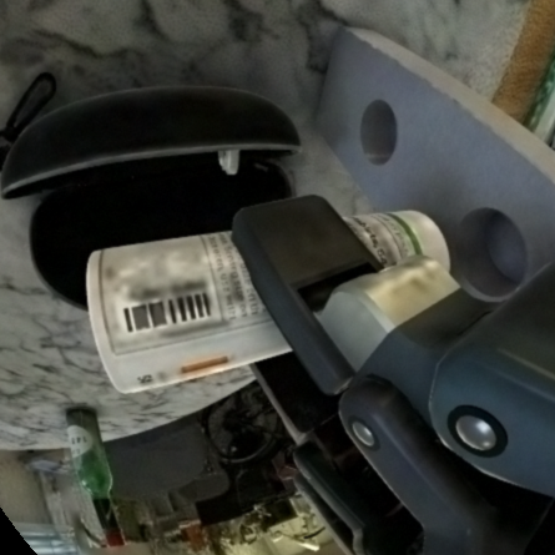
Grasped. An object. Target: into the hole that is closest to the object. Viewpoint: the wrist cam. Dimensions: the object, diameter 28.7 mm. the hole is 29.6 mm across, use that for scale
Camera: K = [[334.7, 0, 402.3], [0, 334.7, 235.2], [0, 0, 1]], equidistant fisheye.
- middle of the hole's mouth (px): x=488, y=253
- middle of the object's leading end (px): x=413, y=258
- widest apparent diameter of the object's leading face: 95 px
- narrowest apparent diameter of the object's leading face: 65 px
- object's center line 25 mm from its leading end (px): x=341, y=274
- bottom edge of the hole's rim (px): x=501, y=296
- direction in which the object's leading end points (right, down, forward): [0.74, -0.12, 0.67]
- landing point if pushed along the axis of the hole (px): x=465, y=243

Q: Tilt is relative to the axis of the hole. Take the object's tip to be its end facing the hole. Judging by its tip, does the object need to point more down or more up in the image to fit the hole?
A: up

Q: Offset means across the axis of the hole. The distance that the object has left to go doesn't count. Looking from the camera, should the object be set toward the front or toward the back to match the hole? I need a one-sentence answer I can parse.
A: It should be set toward the front.

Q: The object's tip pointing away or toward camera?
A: away

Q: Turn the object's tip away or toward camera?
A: toward

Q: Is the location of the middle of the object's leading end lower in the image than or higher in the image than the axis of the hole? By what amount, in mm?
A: 5.4 mm higher

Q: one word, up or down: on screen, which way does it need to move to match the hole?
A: down
